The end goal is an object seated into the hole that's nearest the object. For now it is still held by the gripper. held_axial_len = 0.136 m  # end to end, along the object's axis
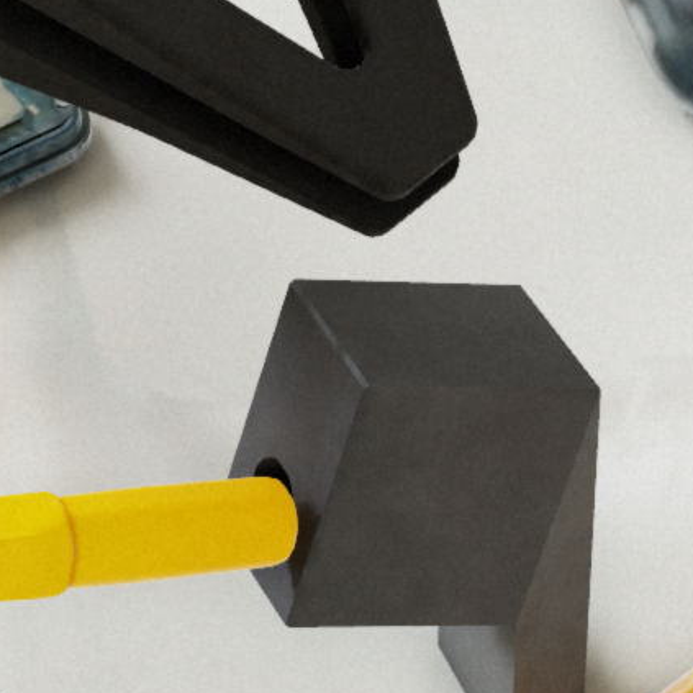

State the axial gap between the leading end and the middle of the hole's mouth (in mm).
2 mm
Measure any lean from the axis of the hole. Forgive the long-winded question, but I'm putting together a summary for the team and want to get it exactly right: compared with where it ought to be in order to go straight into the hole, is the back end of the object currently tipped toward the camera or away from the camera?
Away
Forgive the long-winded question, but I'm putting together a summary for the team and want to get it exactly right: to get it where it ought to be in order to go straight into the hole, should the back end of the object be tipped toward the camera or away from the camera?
Toward
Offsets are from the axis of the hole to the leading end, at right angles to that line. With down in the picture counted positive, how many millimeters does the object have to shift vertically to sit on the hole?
-2 mm
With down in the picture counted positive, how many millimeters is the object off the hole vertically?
2 mm
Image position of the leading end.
(286, 519)
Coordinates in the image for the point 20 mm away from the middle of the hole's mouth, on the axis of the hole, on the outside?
(128, 506)
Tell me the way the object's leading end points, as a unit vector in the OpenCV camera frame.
[0.92, -0.10, 0.37]
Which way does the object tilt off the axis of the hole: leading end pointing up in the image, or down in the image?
up
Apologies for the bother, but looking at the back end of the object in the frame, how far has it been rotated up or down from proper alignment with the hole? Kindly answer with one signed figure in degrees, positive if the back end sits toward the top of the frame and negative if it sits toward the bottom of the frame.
-6°
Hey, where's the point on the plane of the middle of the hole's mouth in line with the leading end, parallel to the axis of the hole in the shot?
(298, 519)
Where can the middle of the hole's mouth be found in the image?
(269, 506)
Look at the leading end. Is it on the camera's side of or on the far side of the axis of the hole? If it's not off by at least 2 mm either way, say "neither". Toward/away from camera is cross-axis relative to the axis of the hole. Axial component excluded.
camera's side
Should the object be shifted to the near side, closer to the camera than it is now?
No
